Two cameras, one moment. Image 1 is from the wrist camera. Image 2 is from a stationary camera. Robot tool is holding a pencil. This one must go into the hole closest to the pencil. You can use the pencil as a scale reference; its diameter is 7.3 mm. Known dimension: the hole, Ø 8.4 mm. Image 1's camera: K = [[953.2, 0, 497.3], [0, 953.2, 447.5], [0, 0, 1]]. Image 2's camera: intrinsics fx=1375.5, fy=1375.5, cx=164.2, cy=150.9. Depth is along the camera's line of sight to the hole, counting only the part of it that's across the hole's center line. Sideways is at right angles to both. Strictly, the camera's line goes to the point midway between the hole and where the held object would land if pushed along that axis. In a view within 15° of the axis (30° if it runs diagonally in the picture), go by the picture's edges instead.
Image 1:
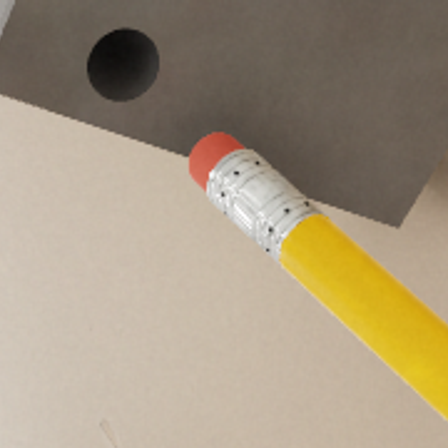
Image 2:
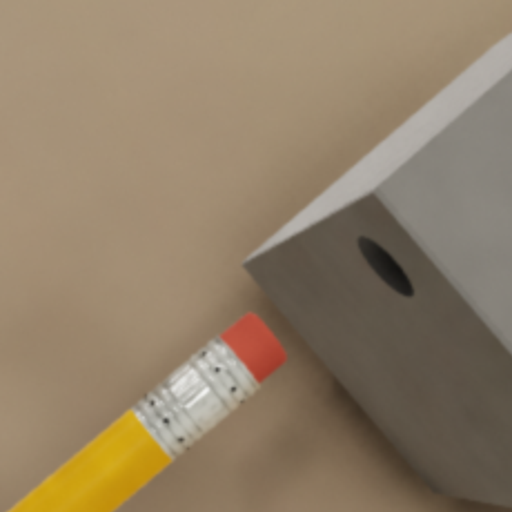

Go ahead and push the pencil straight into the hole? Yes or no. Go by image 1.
No. Tilt the pencil's back end 6.6° to the near side, pivoting on its leading end. Shift the pencil 5.2 mm to the near side. Then guide it straight in.
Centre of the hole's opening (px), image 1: [124, 65]
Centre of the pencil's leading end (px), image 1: [210, 156]
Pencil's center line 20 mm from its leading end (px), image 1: [326, 261]
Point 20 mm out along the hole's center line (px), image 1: [218, 158]
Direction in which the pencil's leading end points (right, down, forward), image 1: [-0.70, -0.65, 0.30]
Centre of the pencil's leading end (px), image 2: [270, 333]
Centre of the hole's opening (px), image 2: [385, 266]
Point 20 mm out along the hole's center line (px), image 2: [246, 389]
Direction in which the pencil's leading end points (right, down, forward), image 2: [0.77, -0.63, 0.10]
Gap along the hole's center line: 13.3 mm
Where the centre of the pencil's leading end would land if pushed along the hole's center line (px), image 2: [359, 255]
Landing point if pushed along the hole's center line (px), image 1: [150, 97]
